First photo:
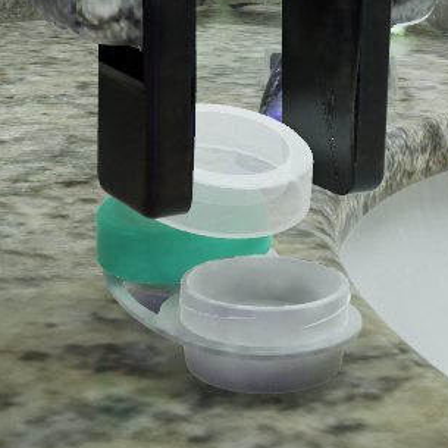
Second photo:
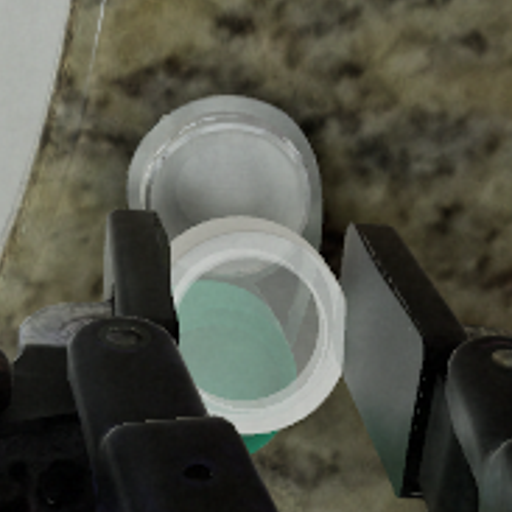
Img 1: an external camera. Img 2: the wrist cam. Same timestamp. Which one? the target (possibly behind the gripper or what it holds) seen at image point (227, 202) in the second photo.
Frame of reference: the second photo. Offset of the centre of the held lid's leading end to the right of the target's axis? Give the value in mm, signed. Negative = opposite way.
-4.2
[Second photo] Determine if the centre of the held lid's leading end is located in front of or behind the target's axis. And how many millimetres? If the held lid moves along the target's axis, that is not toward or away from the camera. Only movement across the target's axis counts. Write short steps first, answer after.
The second photo: leading end at (238,319), target at (227,202)
The first photo: leading end at (215,189), target at (264,280)
Let g be the gap along the axis, d the offset away from the second photo's camera, and s the offset to the right in the second photo
s ≈ -4.2 mm
In the second photo it looks 17.3 mm out along the axis: 0.42 g + 0.91 d + 0.02 s = 17.3
In the first photo it looks 14.8 mm out along the axis: 0.95 g + 0.19 d - 0.25 s = 14.8
Solving: g = 11.7 mm, d = 13.7 mm
Answer: 13.7 mm behind
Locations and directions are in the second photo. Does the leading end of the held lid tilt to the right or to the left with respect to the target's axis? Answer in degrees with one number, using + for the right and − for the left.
-5
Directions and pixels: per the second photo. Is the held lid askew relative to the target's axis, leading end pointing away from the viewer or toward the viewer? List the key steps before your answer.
If it were straight, the held lid would be seen about 30° from end-on
It's seen about 16° from end-on
Its tail end leans 30 - 16 = 14° toward the viewer, so its leading end points away from the viewer
Answer: away
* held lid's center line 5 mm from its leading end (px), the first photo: (220,162)
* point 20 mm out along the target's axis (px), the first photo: (266,158)
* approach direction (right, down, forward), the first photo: [-0.02, 0.99, 0.16]
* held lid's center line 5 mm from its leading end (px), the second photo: (244,327)
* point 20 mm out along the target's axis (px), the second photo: (248,257)
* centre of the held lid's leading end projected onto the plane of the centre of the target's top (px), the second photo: (227,283)
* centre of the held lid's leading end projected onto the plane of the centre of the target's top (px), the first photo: (215,256)
